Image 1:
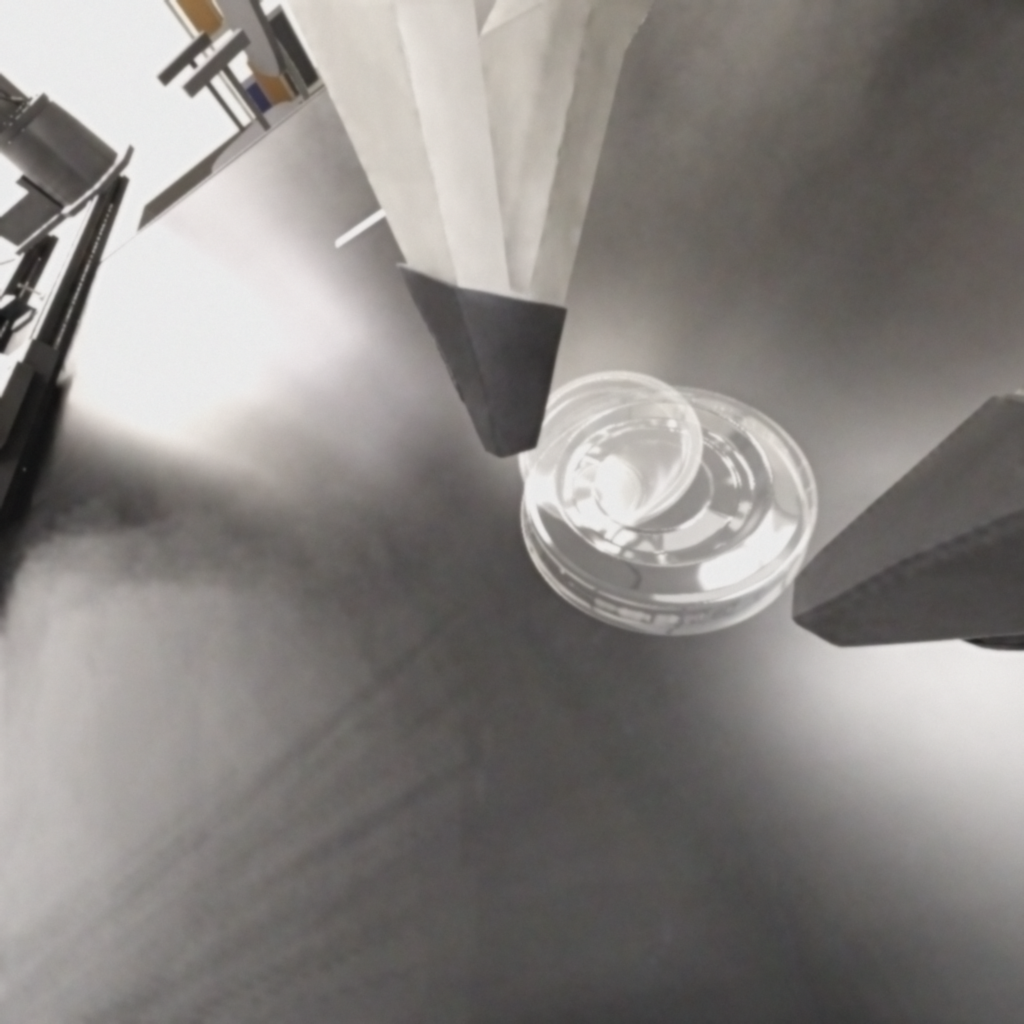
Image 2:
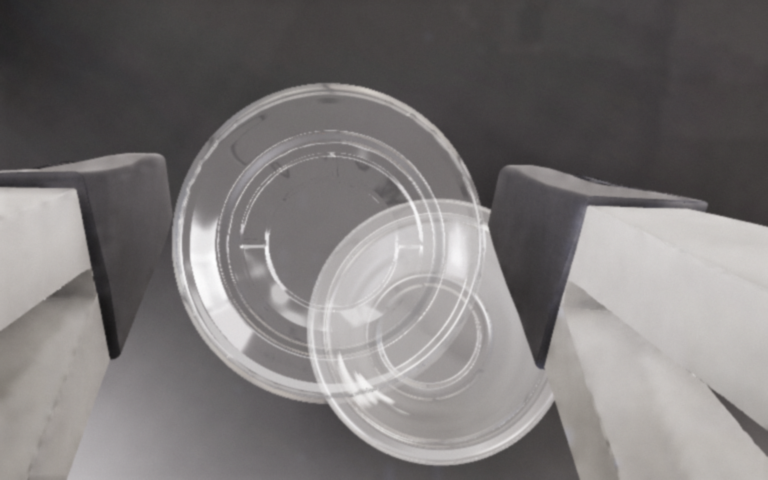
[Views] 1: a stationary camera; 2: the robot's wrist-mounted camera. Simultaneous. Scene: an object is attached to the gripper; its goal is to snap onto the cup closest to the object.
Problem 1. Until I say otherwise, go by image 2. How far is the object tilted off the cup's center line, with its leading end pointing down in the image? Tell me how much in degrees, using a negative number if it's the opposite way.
-9
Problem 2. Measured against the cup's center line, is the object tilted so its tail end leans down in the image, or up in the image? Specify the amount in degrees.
Down, 9 deg
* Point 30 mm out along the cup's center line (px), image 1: (598, 345)
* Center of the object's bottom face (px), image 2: (331, 243)
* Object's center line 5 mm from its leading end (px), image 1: (649, 482)
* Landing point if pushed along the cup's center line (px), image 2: (337, 254)
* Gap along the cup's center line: 12 mm
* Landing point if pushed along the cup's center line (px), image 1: (640, 516)
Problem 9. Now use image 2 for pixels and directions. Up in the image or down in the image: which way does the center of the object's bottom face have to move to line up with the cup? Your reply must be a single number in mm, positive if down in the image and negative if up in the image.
12
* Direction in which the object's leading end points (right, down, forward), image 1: [0.26, 0.48, 0.84]
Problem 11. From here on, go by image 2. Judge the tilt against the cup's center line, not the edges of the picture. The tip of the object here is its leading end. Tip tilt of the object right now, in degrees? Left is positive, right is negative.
+5°
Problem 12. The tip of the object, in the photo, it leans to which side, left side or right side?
left
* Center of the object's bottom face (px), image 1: (646, 497)
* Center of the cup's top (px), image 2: (439, 327)
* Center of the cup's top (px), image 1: (602, 442)
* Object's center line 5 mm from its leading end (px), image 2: (331, 243)
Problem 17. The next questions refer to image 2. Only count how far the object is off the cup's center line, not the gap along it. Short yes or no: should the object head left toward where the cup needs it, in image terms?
No
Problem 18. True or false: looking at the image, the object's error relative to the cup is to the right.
False
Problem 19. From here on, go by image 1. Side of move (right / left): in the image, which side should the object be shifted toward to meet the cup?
Left
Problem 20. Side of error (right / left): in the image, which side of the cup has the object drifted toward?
Right
